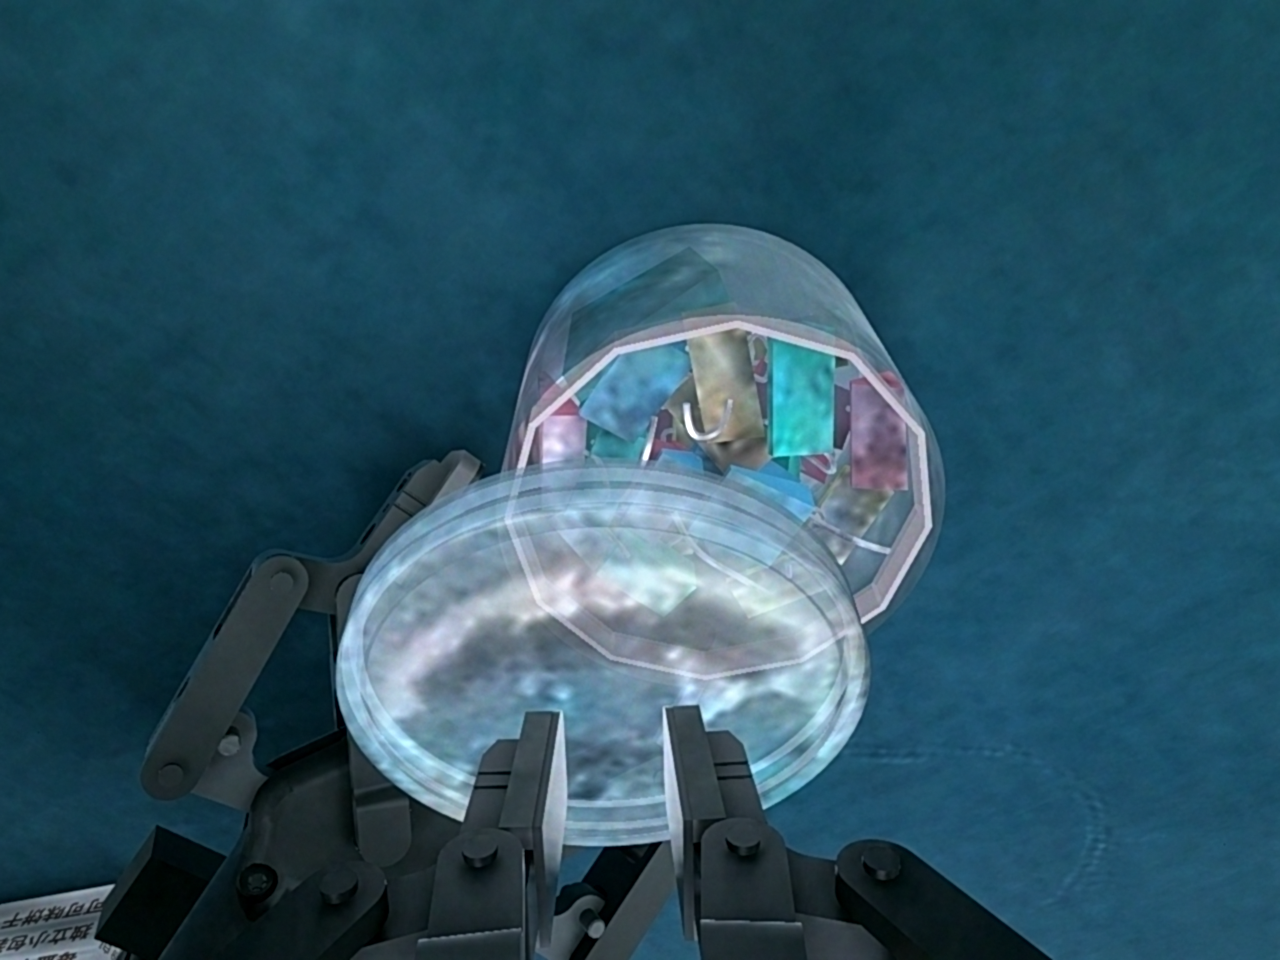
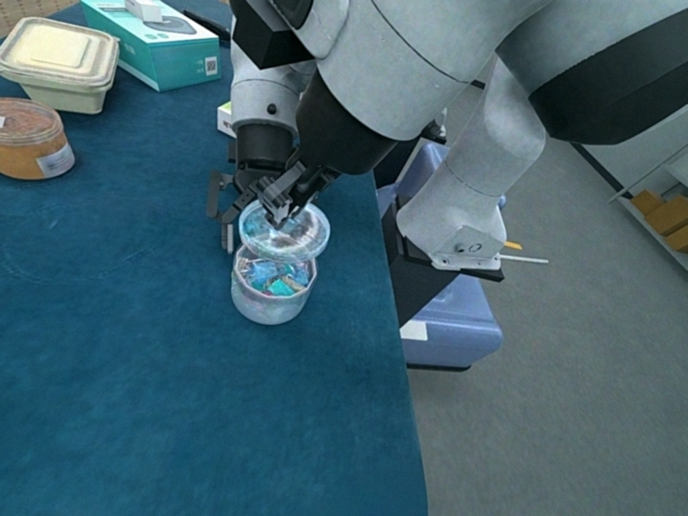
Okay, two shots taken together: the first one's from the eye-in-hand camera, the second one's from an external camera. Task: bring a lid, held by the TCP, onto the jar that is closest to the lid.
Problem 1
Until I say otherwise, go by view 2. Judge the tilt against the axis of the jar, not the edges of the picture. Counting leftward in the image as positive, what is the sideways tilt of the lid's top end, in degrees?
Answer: 6°
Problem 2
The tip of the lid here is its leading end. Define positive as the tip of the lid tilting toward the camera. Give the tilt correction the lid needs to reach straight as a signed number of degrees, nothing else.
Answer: -2
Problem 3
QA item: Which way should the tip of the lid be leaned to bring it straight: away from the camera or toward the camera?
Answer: The tip should be leaned 2° away from the camera.
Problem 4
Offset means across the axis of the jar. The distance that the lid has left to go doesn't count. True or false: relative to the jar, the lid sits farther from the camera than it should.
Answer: True
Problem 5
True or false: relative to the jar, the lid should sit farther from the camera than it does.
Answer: False
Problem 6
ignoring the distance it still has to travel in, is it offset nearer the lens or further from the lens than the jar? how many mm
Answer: further from the lens, 28.8 mm
